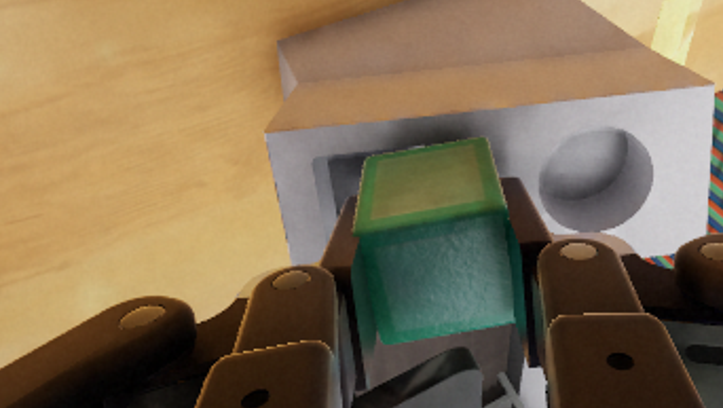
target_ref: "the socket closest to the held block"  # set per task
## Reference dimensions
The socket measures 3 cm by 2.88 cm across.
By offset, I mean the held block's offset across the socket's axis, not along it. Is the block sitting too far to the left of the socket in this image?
No

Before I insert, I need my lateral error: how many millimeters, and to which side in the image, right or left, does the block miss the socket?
12.5 mm, right

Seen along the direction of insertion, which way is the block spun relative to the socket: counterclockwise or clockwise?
It's spun counterclockwise.

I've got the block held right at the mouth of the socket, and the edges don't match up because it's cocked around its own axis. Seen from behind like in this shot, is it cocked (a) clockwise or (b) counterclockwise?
b

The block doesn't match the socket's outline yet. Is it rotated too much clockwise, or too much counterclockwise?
It's rotated too much counterclockwise.

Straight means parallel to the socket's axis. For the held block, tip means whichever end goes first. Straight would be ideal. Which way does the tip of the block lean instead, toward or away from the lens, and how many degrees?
Toward the lens, 4.8°

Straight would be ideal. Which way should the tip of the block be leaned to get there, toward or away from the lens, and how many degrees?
Away from the lens, 4.8°

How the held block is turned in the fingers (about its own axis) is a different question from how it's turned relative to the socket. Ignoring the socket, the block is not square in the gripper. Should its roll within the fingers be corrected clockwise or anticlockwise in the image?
Clockwise

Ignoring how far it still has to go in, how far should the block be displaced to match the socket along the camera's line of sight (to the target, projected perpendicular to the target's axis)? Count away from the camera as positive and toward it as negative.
+4.4 mm

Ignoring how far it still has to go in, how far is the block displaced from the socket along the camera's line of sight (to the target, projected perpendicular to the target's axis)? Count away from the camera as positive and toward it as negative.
-4.4 mm

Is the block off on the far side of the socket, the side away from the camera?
No
